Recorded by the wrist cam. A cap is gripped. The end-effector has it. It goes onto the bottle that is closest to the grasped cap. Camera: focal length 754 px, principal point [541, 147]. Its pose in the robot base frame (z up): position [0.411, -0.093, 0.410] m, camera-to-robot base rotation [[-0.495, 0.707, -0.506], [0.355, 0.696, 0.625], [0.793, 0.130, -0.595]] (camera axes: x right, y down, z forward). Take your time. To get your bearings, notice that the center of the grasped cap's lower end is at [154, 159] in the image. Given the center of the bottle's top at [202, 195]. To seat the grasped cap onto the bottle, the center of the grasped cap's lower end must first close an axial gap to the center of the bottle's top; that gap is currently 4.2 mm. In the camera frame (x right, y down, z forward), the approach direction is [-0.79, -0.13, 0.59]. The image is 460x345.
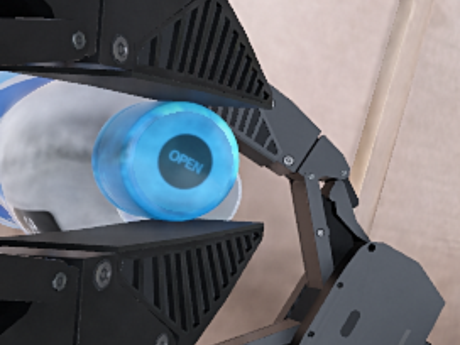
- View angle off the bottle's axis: 31°
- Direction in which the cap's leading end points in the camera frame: [-0.79, -0.02, 0.62]
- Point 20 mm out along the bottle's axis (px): [240, 207]
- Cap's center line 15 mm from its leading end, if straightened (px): [182, 167]
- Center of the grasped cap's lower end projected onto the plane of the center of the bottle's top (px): [146, 157]

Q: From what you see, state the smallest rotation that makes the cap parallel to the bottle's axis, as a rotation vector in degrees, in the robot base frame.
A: [-5, 3, 0]

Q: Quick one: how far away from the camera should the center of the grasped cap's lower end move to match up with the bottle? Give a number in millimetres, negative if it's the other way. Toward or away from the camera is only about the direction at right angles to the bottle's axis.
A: 19

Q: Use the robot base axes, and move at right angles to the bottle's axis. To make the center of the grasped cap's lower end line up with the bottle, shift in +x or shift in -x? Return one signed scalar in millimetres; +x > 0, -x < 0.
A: -4

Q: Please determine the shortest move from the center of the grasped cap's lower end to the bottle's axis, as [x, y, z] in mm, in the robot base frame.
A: [-3.5, 19.5, 0.0]

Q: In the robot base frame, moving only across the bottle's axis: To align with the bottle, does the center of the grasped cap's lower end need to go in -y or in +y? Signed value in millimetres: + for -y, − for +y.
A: -20

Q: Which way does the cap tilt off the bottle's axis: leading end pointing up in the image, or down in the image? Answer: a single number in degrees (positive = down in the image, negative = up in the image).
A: 5

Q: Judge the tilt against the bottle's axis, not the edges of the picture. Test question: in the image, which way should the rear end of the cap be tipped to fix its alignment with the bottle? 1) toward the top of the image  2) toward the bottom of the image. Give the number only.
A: 2

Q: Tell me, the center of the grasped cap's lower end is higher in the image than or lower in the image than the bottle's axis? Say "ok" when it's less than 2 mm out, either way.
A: Higher

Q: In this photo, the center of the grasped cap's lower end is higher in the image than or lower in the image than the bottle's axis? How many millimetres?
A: Higher, 6 mm
